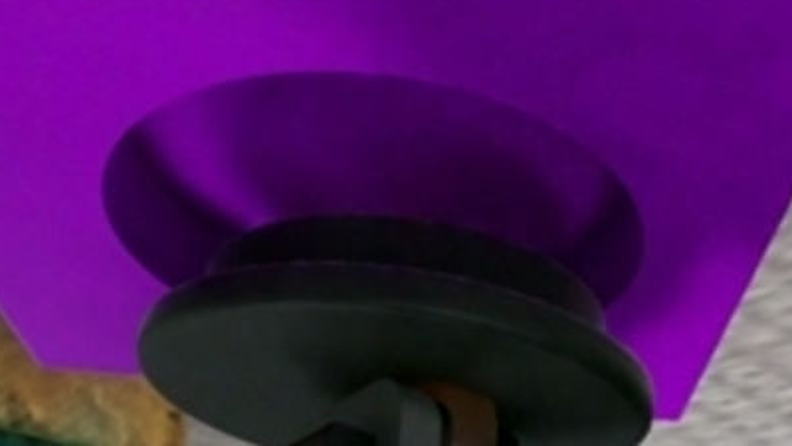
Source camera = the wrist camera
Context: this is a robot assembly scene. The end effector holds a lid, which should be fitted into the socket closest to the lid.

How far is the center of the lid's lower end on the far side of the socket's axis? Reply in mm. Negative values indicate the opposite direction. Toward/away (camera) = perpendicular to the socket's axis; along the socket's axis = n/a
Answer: 8
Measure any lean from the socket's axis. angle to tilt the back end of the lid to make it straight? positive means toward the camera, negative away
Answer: +3°
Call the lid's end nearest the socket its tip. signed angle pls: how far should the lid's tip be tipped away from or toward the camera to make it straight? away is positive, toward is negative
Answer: +3°
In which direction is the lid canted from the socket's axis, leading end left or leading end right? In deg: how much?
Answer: Right, 1°
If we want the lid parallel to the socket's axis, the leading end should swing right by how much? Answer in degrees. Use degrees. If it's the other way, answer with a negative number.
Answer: -1
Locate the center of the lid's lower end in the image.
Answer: (403, 309)
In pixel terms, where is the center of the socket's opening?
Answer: (369, 242)
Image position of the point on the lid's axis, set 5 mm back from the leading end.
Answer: (397, 348)
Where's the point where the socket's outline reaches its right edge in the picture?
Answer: (635, 274)
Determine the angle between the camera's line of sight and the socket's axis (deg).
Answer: 60°
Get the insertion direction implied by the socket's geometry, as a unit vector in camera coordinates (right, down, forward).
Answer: [0.11, -0.85, 0.52]
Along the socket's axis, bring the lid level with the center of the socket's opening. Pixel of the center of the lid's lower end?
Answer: (406, 279)
